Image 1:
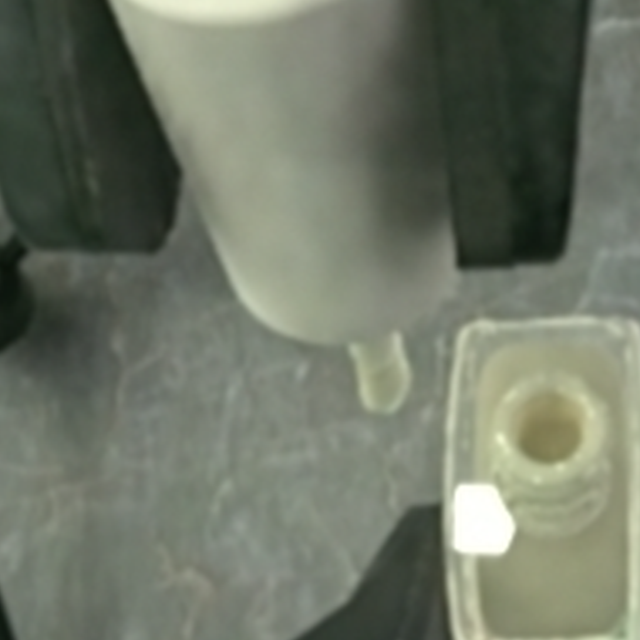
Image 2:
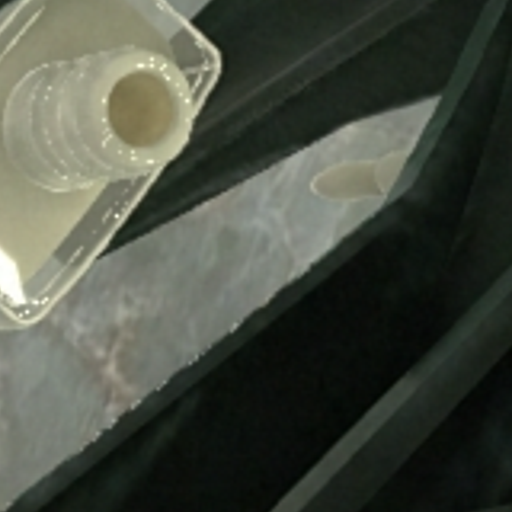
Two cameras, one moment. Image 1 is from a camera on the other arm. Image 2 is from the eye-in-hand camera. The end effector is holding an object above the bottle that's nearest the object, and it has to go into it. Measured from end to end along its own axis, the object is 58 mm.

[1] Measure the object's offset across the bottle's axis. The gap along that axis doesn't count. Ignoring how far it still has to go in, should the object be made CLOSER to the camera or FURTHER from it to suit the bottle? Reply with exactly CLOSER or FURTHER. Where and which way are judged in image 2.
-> CLOSER
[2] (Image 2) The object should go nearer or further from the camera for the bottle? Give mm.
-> Nearer, 9.0 mm.
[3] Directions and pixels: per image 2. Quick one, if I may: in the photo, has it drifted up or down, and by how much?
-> Down, 9.2 mm
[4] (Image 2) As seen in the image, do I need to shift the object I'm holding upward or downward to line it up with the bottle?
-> upward
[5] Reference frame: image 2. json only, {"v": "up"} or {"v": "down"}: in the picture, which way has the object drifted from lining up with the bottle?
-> {"v": "down"}
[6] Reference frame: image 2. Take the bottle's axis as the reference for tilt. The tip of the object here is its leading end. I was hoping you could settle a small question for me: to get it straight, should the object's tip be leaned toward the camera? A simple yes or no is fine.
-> Yes
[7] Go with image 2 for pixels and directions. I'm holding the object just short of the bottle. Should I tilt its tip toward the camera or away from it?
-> Toward the camera.
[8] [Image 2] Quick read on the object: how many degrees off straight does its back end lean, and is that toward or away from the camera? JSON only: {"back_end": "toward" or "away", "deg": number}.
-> {"back_end": "toward", "deg": 4}
